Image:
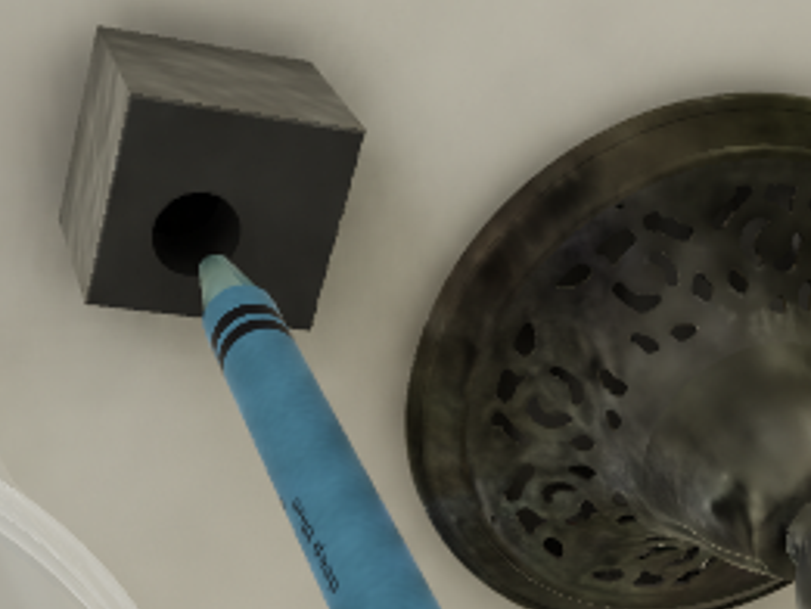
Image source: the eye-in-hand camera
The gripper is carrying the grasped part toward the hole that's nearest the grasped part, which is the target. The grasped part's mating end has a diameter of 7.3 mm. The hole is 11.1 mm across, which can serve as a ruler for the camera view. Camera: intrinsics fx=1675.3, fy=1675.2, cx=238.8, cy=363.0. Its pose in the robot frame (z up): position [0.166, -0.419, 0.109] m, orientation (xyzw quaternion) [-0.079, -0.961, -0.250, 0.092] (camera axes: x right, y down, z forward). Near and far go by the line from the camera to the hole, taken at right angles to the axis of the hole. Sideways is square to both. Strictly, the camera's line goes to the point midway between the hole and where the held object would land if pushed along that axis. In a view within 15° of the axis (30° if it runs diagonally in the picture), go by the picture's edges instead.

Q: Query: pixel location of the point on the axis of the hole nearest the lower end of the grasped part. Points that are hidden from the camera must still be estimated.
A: [235, 315]
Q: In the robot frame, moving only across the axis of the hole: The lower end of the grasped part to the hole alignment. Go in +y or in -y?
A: +y
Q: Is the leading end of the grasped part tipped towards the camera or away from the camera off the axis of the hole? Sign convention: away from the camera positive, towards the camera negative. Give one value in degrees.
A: -1
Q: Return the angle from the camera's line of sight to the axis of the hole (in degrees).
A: 26
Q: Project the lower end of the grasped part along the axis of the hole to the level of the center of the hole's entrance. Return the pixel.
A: [176, 189]
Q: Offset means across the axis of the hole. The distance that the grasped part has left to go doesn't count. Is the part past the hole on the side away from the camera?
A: No
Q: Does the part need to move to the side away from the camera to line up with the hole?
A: Yes
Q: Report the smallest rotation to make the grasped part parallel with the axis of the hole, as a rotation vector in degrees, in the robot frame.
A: [0, 0, 0]
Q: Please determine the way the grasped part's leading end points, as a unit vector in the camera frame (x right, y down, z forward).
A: [-0.22, -0.47, 0.85]
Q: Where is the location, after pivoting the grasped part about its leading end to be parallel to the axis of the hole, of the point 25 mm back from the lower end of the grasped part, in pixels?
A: [266, 374]
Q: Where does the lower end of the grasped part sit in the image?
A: [213, 266]
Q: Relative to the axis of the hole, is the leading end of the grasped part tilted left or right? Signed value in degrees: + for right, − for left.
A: 0
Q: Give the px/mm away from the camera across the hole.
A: 7.3
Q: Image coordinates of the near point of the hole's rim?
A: [178, 197]
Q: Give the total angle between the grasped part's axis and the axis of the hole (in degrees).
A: 1
